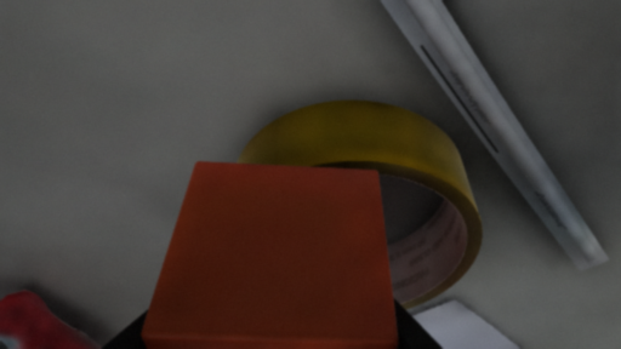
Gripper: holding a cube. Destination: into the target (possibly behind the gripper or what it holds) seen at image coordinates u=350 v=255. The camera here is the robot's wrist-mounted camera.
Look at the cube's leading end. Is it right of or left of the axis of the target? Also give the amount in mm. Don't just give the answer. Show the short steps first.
Leading end at [285, 226], target at [350, 255]
Gap along the axis ≈ 4.9 mm
Pushed straight in, it lands at [285, 213]
Its miss has a component of 63.6 px left
Scale that way ≈ 3.09 px/mm
Offset = 63.6 / 3.09 = 20.6 mm
=> left, 20.6 mm
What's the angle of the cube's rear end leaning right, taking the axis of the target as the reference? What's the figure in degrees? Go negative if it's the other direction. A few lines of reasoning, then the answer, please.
Leading end at [285, 226]
30 mm back along its center line: [279, 317]
If it were straight, that would be at [280, 316]
The difference has a component of 0.1 px left
At about 3.97 px/mm, that's 0.1 / 3.97 = 0.0 mm
Its rear end leans asin(0.0 / 30) = 0° that way
=> 0
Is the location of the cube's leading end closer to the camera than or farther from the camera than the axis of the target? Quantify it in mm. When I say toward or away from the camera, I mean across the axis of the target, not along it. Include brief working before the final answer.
Leading end at [285, 226], target at [350, 255]
Gap along the axis ≈ 4.9 mm
Pushed straight in, it lands at [285, 213]
Its miss has a component of 42.6 px closer to the camera
Scale that way ≈ 1.99 px/mm
Offset = 42.6 / 1.99 = 21.4 mm
=> closer, 21.4 mm
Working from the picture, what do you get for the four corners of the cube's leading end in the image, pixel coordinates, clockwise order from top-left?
[195, 158], [378, 168], [354, 277], [211, 271]
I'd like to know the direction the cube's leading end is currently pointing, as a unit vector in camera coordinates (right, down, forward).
[0.00, -0.68, 0.73]
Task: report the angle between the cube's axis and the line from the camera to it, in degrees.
49°
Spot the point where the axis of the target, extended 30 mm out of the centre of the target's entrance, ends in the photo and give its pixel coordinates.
[356, 339]
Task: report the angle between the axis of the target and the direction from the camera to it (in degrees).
53°
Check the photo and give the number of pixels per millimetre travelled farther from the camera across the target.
1.8
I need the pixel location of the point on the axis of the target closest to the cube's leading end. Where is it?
[351, 267]
